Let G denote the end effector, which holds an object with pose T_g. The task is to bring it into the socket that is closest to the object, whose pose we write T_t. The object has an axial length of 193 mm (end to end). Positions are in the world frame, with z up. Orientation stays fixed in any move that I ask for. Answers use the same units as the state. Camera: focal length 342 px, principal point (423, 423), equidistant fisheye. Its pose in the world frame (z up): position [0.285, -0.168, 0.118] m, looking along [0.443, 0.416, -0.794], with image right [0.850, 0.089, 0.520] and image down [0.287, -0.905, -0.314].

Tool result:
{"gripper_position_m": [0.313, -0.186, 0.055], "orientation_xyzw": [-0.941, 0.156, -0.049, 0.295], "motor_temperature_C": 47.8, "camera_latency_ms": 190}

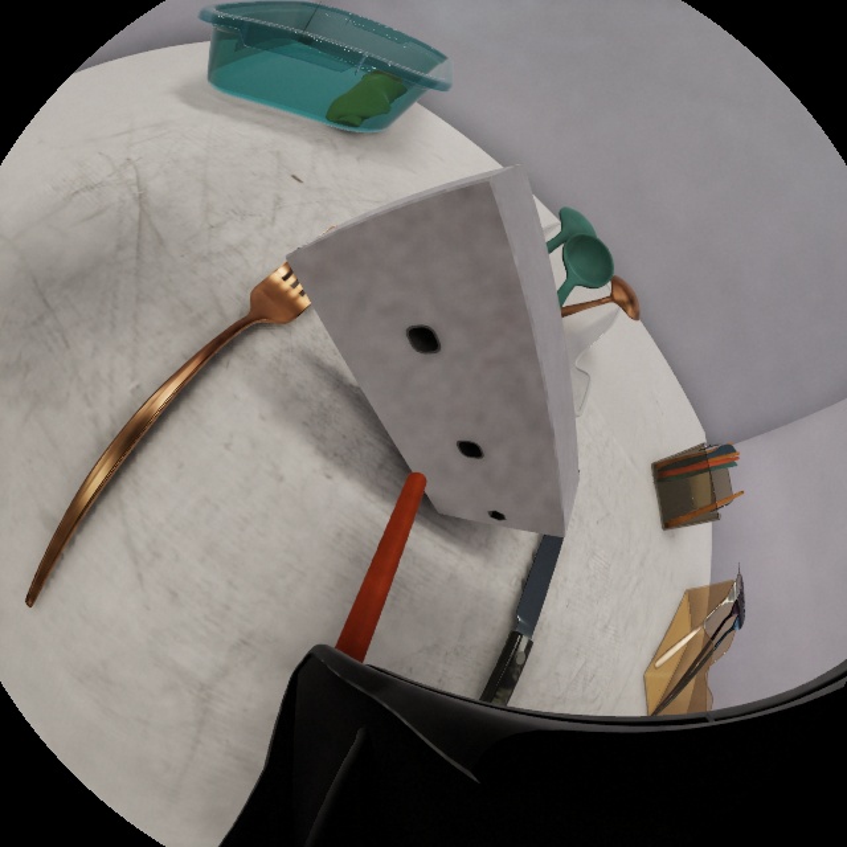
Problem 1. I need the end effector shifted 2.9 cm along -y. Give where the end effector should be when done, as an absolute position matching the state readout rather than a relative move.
[0.313, -0.215, 0.055]

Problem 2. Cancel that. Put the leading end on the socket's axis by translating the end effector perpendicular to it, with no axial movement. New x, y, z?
[0.324, -0.191, 0.051]
